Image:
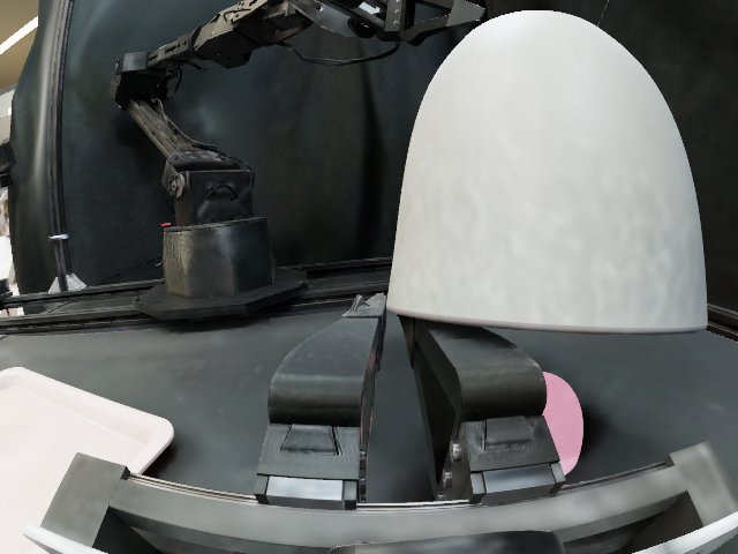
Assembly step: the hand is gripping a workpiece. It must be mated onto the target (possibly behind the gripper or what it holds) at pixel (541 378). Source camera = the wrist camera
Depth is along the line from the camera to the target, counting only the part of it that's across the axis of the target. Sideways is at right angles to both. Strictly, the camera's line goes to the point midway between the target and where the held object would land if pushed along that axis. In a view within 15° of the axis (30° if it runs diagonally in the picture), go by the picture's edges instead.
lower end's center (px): (546, 319)
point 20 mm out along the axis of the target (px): (546, 331)
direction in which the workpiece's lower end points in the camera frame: [-0.06, 1.00, -0.03]
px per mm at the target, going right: 2.4
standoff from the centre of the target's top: 24.1 mm
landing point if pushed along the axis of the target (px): (541, 375)
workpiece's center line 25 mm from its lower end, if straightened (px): (549, 254)
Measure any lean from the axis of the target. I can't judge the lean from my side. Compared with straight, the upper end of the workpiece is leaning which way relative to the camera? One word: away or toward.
away
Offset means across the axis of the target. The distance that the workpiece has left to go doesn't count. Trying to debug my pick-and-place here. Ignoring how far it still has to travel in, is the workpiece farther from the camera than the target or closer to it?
Farther
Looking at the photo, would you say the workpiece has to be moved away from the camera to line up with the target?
No
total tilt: 15°
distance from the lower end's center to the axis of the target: 2.5 mm
